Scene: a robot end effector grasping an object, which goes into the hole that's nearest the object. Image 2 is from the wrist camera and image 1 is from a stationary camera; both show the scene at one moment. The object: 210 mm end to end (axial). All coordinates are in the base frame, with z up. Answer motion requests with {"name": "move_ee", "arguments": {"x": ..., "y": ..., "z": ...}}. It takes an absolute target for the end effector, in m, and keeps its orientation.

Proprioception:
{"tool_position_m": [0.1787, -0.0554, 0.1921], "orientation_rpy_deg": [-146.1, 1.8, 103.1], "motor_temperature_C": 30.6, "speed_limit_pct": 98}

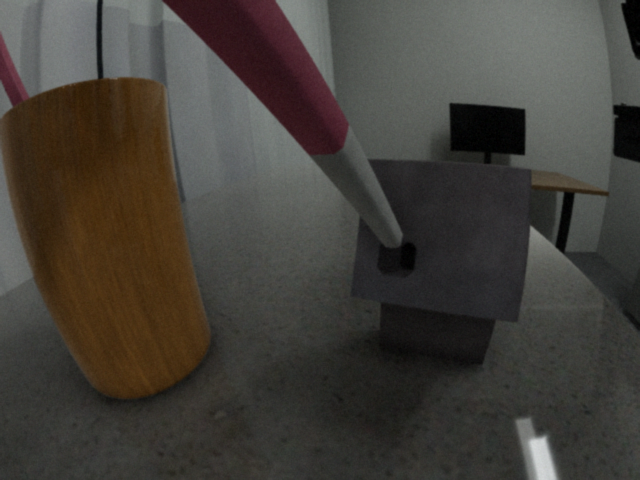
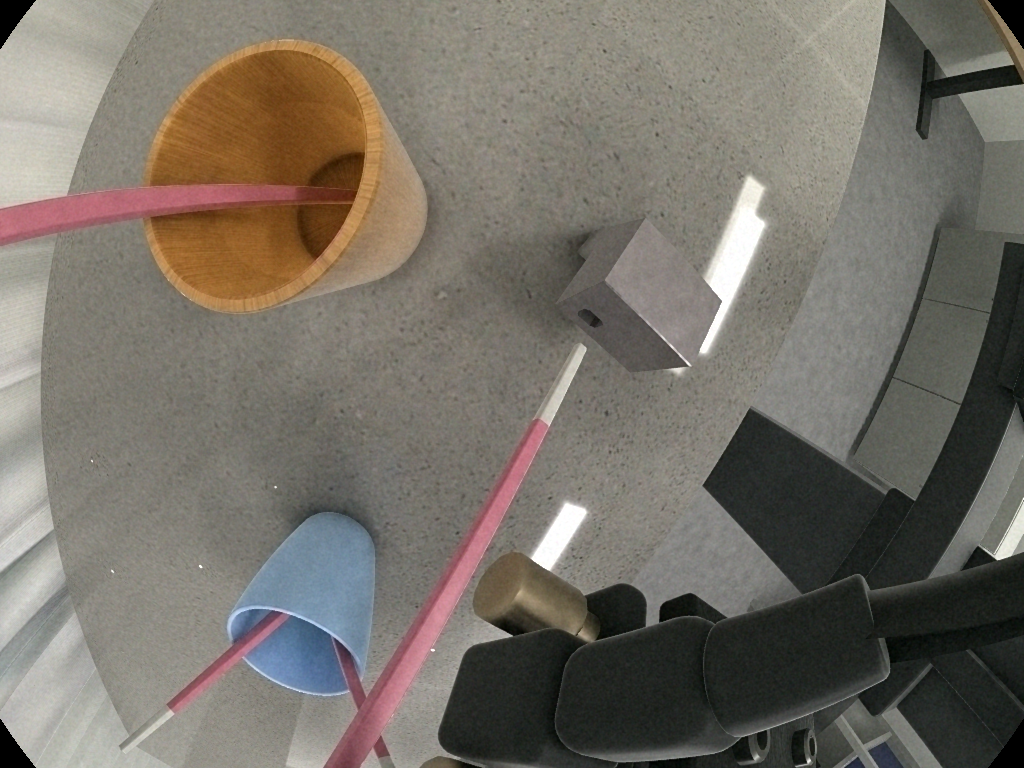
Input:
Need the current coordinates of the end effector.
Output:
[0.1787, -0.0554, 0.1921]
